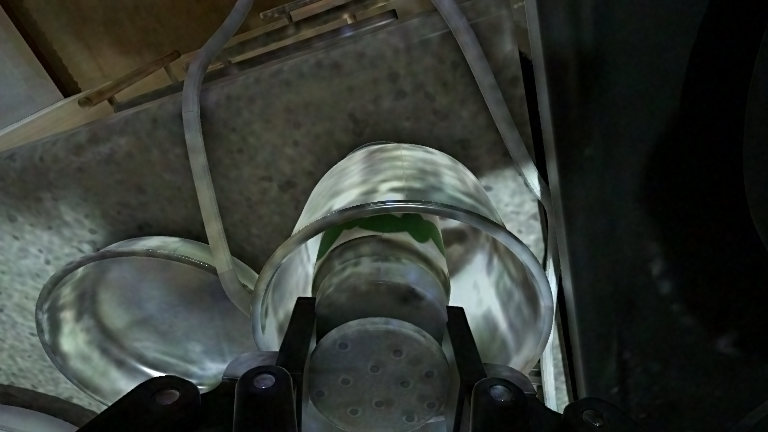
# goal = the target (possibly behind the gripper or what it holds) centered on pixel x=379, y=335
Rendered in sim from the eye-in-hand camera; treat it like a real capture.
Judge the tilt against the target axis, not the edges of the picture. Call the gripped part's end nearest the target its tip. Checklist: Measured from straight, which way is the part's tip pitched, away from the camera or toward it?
The tip is pitched 7° away from the camera.
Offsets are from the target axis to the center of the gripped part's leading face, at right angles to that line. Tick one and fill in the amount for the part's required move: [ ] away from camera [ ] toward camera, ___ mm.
Toward camera, 2.9 mm
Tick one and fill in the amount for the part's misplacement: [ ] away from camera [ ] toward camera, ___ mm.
Away from camera, 2.9 mm
